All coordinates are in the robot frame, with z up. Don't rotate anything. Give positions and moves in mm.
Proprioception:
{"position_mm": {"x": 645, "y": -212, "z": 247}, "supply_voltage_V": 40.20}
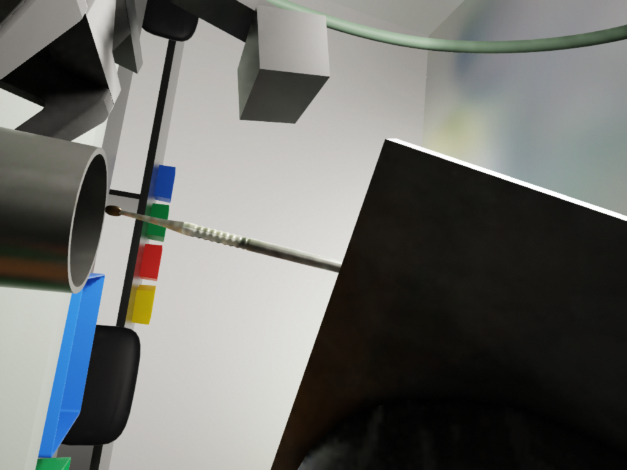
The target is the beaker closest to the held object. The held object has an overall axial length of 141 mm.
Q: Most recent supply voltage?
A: 40.20 V
